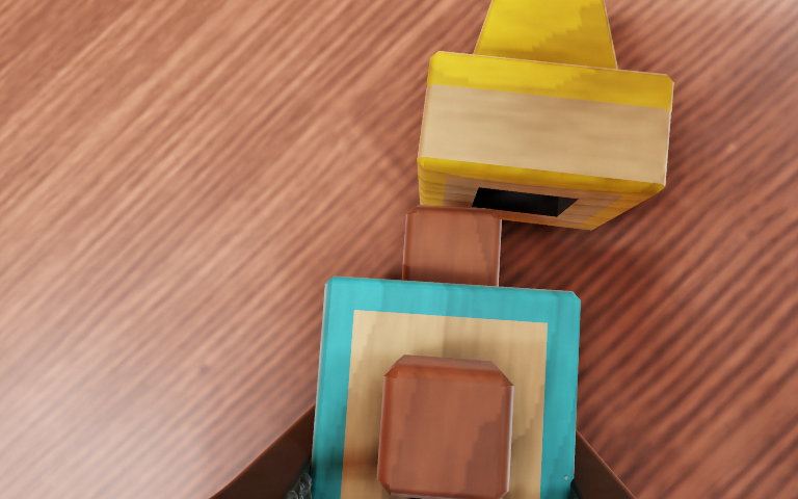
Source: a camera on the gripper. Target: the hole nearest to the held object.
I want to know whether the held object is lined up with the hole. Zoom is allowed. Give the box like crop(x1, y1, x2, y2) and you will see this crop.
crop(170, 29, 640, 499)
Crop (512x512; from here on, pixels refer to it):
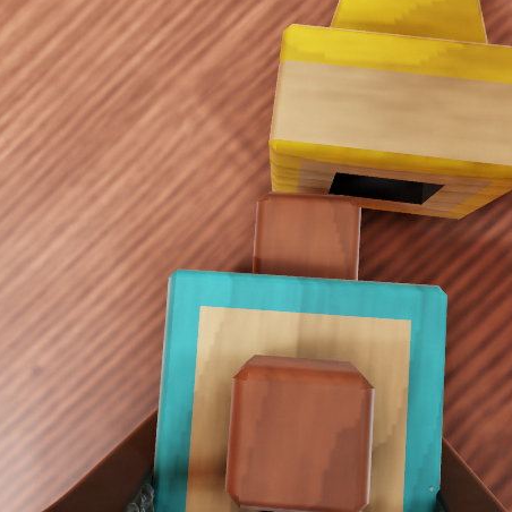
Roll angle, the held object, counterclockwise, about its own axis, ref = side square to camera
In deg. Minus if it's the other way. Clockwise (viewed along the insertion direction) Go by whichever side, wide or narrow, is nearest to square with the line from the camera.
-1
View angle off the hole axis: 78°
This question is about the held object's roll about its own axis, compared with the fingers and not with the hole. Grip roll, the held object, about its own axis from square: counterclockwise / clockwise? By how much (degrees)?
1° clockwise
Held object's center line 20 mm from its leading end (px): (299, 346)
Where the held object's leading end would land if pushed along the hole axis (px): (310, 179)
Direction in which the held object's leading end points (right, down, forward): [0.07, -0.99, 0.09]
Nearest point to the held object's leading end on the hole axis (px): (379, 210)
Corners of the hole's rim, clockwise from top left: (335, 172), (446, 185), (421, 205), (327, 193)
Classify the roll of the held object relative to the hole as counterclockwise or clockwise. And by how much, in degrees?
1° counterclockwise
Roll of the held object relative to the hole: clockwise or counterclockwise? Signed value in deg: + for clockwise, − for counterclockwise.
-1
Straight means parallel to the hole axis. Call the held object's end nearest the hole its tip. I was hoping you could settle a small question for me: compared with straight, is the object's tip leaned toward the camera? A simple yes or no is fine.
Yes
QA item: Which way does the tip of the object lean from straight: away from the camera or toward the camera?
The tip leans 2° toward the camera.
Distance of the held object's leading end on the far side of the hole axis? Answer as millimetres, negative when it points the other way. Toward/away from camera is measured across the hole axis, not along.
-2.0
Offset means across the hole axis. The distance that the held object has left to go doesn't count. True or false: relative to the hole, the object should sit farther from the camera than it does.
True
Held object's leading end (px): (308, 199)
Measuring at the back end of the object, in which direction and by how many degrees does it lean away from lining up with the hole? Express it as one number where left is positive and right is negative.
-3°
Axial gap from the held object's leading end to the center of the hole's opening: 2.9 mm
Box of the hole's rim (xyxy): [327, 172, 446, 205]
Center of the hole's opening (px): (381, 190)
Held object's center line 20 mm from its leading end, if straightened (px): (290, 345)
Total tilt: 4°
